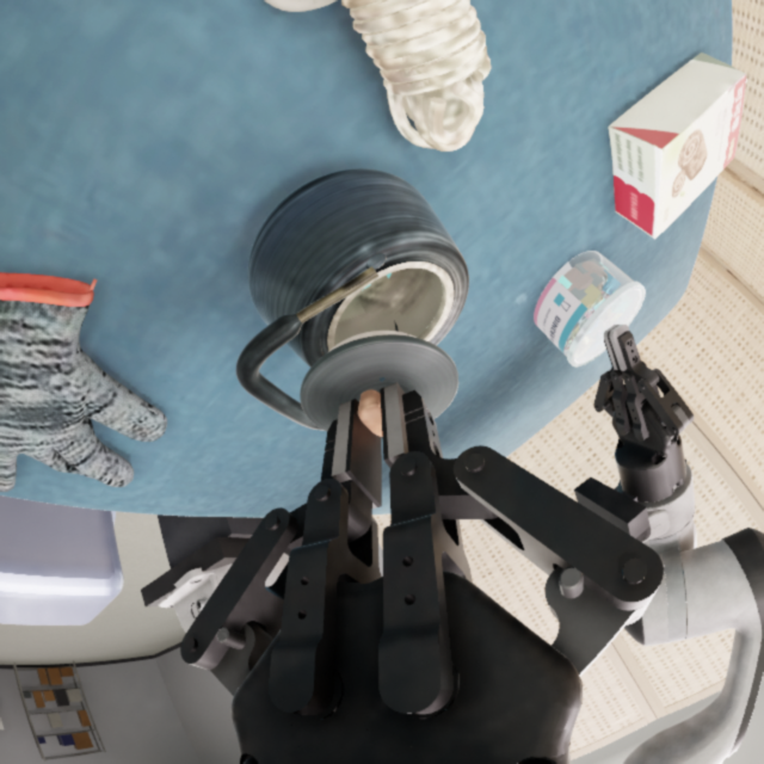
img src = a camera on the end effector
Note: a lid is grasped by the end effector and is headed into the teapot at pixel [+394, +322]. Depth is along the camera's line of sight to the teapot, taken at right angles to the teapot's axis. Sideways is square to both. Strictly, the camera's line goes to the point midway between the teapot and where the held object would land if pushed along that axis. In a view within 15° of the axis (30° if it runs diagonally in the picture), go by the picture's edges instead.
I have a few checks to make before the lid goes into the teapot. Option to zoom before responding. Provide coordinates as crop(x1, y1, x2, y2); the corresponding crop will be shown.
crop(220, 170, 540, 490)
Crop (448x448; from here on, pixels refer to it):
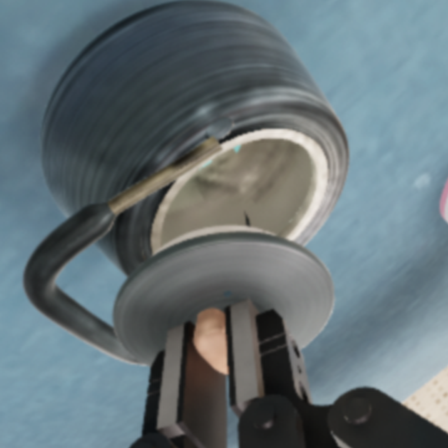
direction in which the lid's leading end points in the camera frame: [-0.14, -0.77, 0.62]

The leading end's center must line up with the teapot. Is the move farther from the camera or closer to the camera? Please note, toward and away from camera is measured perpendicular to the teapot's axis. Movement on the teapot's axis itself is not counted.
closer
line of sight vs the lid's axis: 50°
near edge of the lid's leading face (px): (185, 232)
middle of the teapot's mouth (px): (245, 213)
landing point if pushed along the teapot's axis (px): (199, 253)

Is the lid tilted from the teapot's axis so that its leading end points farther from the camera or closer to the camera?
farther

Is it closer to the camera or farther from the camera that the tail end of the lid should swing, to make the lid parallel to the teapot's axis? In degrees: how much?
farther, 11°
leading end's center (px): (220, 285)
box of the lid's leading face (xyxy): [136, 224, 301, 334]
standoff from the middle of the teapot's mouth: 1.4 cm

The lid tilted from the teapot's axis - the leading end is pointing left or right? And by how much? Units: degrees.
right, 16°
